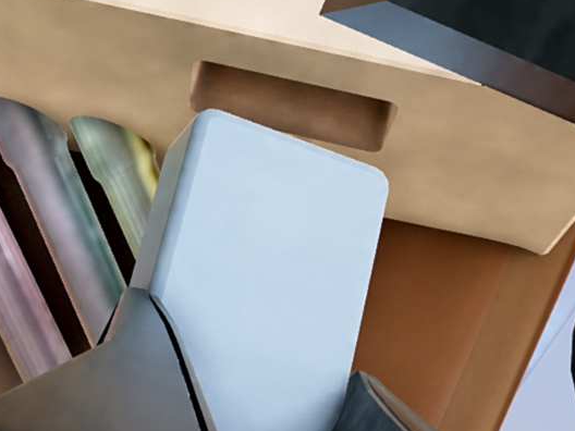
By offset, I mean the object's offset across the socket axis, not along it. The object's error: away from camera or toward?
Toward the camera.

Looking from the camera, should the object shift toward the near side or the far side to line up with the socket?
Far side

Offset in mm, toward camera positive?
5 mm

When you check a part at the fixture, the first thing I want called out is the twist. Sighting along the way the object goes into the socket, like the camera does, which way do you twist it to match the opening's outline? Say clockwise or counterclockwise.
counterclockwise
